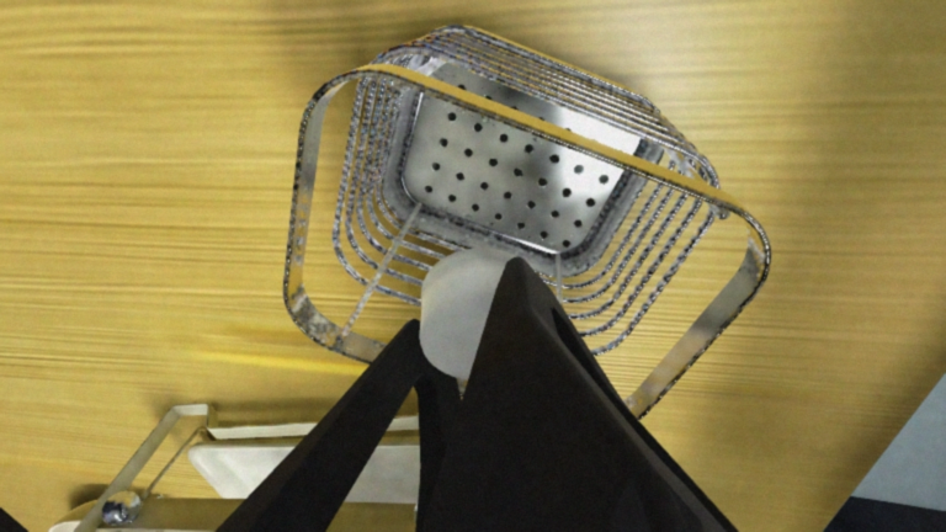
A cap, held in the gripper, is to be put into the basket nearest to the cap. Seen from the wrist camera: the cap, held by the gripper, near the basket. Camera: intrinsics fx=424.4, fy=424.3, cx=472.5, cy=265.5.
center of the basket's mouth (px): (507, 230)
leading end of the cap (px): (480, 294)
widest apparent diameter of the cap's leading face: 117 px
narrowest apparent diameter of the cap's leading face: 88 px
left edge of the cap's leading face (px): (421, 289)
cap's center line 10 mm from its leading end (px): (481, 320)
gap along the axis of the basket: 19.6 mm
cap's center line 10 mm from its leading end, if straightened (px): (475, 317)
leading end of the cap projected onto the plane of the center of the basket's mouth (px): (488, 256)
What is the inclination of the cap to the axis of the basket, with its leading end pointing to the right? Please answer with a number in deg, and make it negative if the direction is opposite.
-9
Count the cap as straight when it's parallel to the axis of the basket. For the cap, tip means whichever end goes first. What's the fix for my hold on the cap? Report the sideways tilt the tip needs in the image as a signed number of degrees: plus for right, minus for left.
9°
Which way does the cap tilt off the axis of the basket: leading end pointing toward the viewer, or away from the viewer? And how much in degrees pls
4 degrees toward
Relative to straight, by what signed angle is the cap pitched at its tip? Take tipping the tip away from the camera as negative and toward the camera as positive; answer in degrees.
+4°
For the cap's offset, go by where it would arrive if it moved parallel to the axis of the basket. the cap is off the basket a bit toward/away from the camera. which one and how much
away, 10.0 mm
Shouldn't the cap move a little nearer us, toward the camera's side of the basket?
Yes
